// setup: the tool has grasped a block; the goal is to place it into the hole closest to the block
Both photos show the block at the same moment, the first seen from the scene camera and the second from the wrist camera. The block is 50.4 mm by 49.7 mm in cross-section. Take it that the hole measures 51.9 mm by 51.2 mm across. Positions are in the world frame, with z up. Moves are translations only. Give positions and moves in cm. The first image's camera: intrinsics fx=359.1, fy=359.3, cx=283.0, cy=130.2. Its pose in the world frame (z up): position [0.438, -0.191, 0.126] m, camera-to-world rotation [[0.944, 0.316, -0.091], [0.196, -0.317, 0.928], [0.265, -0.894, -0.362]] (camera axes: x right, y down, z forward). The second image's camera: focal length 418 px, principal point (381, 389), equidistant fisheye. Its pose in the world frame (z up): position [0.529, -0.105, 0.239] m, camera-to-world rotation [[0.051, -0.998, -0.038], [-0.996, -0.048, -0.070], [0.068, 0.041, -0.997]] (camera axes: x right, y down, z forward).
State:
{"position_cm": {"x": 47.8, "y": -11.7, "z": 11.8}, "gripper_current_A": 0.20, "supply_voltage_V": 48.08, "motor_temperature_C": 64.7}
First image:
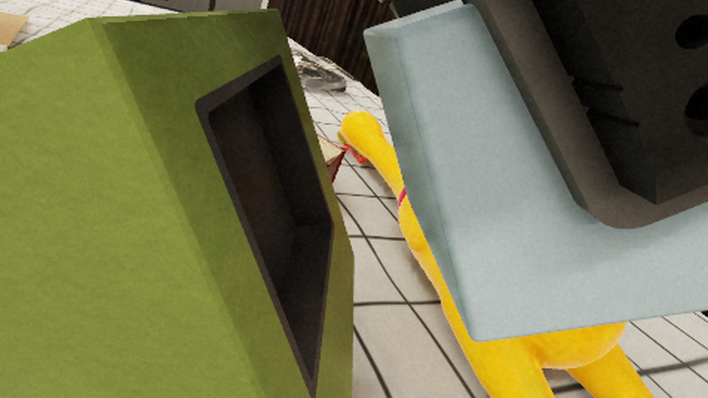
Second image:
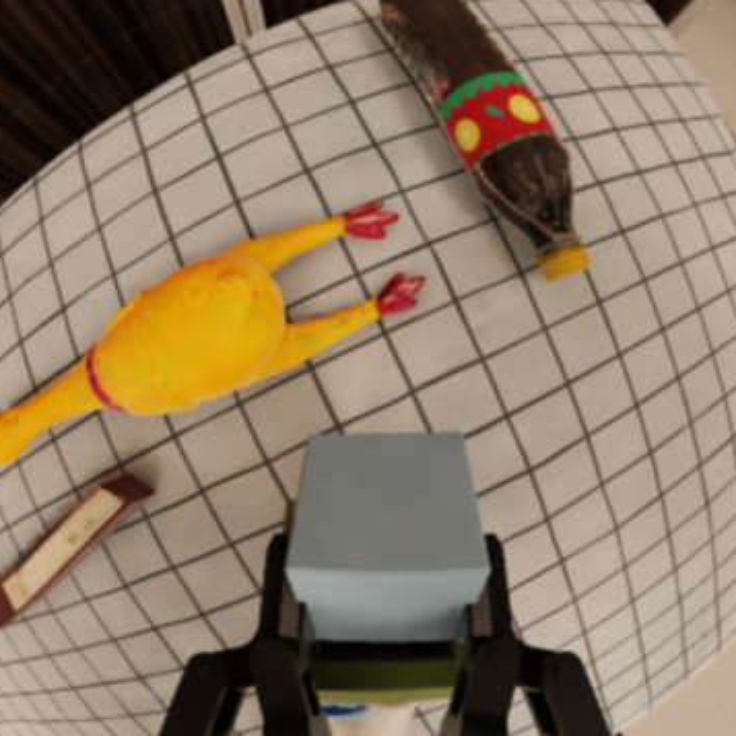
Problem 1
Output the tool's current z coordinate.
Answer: 11.8 cm
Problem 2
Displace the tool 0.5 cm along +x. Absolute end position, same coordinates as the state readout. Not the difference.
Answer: {"x": 48.3, "y": -11.7, "z": 11.8}
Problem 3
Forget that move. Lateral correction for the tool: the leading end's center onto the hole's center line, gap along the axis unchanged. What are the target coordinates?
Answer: {"x": 48.0, "y": -11.8, "z": 11.5}
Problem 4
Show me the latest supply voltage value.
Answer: 48.08 V
